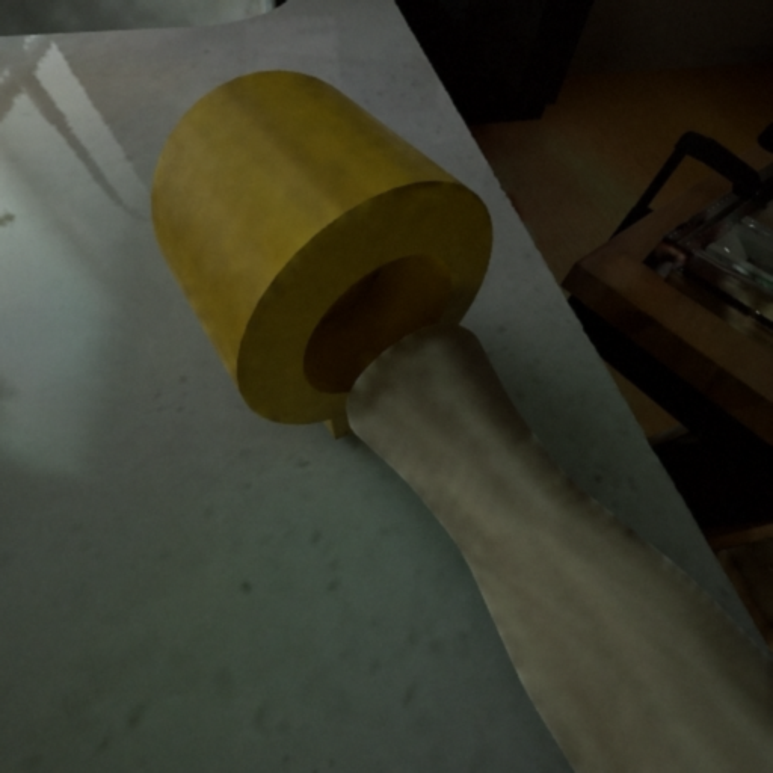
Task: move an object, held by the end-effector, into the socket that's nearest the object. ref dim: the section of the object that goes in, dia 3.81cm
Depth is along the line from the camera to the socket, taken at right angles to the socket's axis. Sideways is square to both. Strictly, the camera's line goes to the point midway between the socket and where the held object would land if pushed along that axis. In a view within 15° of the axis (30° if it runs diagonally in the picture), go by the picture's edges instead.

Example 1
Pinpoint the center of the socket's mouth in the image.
(382, 334)
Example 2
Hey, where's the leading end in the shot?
(401, 368)
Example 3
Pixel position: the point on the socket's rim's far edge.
(404, 360)
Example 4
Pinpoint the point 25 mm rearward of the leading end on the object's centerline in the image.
(462, 447)
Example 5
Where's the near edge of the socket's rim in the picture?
(346, 289)
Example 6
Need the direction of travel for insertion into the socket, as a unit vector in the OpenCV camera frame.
[-0.58, -0.73, 0.37]
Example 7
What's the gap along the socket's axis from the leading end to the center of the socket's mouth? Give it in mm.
7 mm
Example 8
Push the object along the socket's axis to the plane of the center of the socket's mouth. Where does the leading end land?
(385, 349)
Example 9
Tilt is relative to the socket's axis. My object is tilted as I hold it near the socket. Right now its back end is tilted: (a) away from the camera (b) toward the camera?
a
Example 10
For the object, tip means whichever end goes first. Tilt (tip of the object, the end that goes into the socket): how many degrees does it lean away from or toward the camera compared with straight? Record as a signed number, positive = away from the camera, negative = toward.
-3°
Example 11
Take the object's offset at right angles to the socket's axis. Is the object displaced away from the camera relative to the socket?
Yes
